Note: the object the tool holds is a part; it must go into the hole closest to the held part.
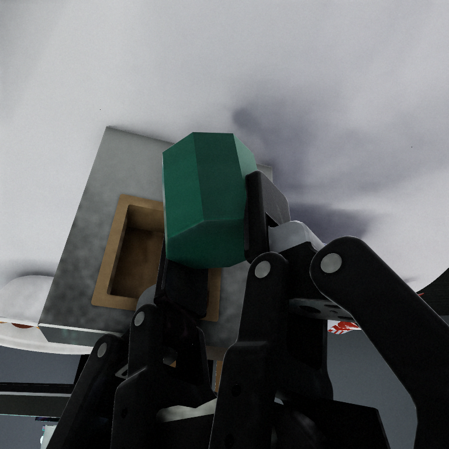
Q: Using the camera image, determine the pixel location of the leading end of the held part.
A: (206, 227)
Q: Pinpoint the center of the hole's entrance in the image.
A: (166, 253)
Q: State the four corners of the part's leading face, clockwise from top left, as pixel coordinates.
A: (182, 191), (221, 191), (233, 267), (189, 270)
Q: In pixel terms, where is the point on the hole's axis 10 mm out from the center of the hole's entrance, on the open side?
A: (169, 243)
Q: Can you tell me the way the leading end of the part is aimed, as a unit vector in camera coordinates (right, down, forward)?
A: [-0.17, 0.53, 0.83]
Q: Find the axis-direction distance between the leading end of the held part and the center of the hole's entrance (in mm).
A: 16.6 mm
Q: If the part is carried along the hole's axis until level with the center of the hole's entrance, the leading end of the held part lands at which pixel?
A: (197, 244)
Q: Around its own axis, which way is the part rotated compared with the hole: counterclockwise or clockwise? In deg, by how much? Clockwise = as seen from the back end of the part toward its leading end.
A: Counterclockwise, 11°
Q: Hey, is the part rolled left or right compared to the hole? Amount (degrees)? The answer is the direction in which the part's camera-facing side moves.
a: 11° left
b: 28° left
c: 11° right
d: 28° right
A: c
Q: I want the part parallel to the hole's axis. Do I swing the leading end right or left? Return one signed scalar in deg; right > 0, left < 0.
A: -7
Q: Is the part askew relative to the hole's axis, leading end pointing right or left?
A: Right
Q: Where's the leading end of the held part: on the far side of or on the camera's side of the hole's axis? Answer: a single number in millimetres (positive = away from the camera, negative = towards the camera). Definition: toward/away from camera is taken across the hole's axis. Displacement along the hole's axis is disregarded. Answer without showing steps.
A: 10.6
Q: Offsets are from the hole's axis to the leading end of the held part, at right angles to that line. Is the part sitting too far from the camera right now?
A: Yes
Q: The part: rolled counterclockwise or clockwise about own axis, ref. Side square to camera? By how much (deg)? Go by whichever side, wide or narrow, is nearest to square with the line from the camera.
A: Counterclockwise, 18°
